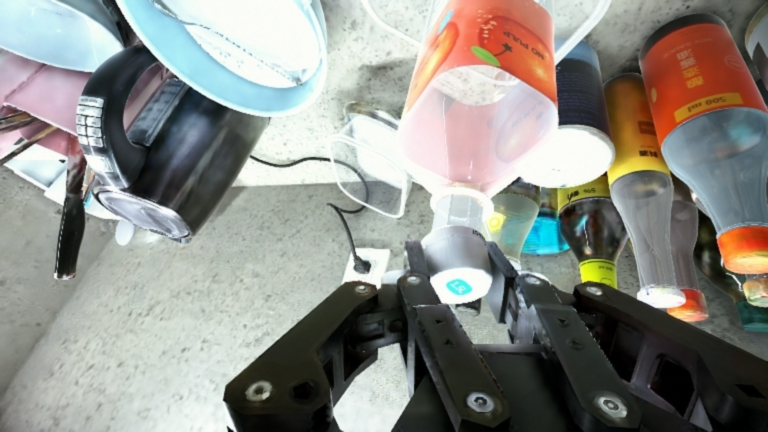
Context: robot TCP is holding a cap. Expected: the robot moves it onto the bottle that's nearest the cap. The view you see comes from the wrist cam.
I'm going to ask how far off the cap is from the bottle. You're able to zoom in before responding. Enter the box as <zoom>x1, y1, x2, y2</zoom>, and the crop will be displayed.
<zoom>380, 210, 500, 330</zoom>
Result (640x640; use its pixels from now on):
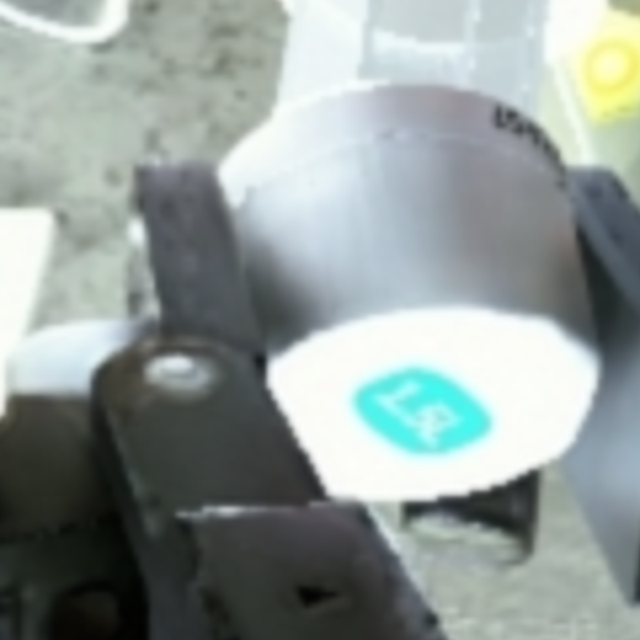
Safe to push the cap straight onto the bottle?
Not yet. Swing the cap's rear end 14° left and 12° farther from the camera, pivoting on its leading end. Move the cap 8 mm farther from the camera. Then guide it straight on.
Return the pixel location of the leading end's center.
(384, 198)
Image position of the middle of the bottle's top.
(398, 150)
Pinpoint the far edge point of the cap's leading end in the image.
(379, 301)
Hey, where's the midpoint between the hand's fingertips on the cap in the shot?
(362, 264)
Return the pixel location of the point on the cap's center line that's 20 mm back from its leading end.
(418, 391)
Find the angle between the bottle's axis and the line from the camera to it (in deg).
62°
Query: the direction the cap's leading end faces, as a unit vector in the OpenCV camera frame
[0.00, -0.72, 0.69]
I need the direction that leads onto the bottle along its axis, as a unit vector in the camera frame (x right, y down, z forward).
[0.22, -0.84, 0.49]
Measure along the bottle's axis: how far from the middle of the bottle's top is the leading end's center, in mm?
9 mm
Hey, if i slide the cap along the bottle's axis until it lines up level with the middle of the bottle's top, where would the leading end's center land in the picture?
(396, 109)
